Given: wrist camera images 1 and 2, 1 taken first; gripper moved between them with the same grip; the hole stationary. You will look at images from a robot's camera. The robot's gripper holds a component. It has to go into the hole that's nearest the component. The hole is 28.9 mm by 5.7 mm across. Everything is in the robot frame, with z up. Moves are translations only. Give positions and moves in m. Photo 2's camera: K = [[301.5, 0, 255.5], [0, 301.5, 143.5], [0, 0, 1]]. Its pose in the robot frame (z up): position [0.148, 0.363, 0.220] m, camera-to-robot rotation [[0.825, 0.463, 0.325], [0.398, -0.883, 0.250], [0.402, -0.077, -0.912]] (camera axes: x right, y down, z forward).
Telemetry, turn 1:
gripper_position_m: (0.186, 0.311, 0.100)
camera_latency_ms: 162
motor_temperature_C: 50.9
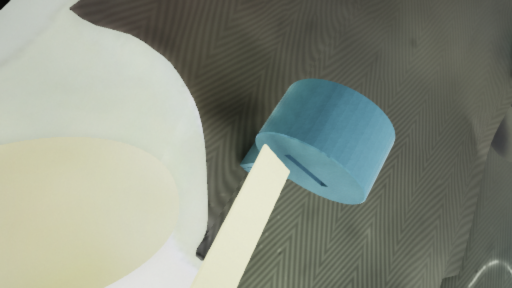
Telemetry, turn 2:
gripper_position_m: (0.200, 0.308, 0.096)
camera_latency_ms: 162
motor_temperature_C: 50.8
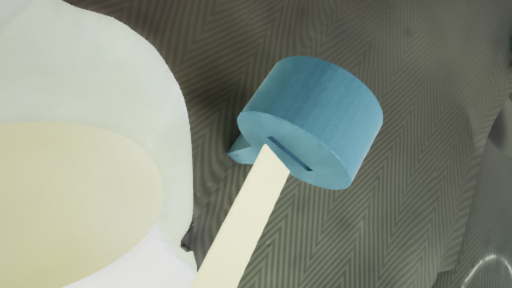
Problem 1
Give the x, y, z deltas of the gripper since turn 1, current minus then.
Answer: (0.014, -0.003, -0.004)
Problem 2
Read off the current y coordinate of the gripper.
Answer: 0.308
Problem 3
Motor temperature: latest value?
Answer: 50.8 C
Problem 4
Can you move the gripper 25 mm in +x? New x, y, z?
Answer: (0.225, 0.308, 0.096)
